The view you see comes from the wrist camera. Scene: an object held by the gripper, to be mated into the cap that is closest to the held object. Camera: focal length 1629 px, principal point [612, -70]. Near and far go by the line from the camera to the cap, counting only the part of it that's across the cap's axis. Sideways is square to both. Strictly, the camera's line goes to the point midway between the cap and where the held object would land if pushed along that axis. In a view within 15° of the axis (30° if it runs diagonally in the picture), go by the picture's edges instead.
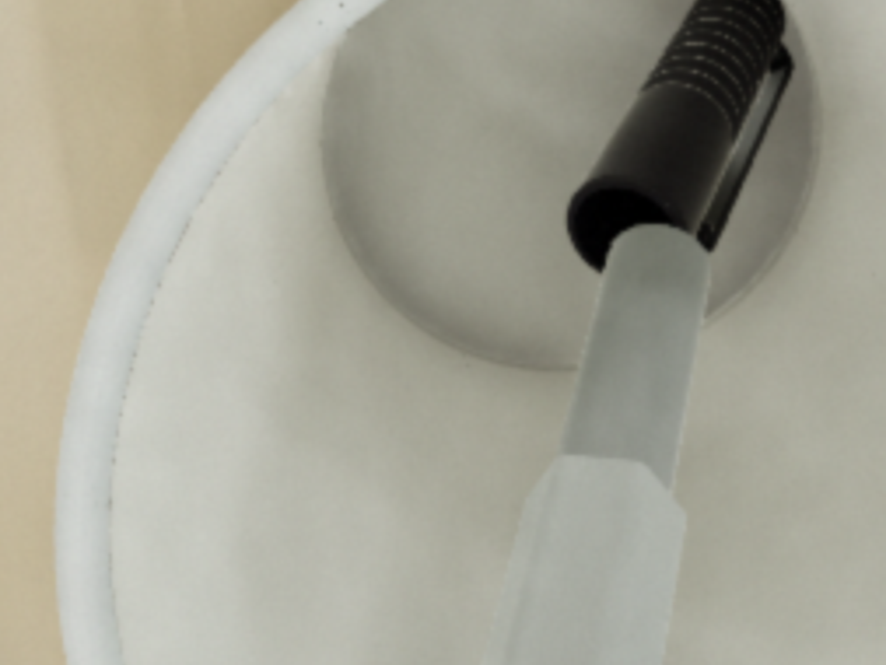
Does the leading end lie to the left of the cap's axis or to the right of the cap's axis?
right

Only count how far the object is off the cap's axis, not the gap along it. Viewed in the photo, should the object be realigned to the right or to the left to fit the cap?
Left

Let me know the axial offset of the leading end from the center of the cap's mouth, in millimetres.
12.5 mm

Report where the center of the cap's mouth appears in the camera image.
[625, 233]

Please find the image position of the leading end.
[659, 264]

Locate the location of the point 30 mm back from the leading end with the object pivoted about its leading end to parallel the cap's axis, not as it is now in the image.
[538, 516]

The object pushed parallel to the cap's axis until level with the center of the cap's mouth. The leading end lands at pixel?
[697, 185]

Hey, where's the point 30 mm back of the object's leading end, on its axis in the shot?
[598, 545]

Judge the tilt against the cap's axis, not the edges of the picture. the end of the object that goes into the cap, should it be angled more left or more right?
right

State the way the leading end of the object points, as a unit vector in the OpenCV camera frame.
[0.17, -0.48, 0.86]

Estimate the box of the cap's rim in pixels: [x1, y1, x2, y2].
[574, 187, 677, 277]

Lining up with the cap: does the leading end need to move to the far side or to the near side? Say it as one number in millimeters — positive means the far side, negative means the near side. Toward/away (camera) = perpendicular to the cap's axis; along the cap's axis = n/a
9.1

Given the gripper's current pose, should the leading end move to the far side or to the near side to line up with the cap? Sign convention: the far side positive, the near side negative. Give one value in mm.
9.1

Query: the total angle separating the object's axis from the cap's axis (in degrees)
9°
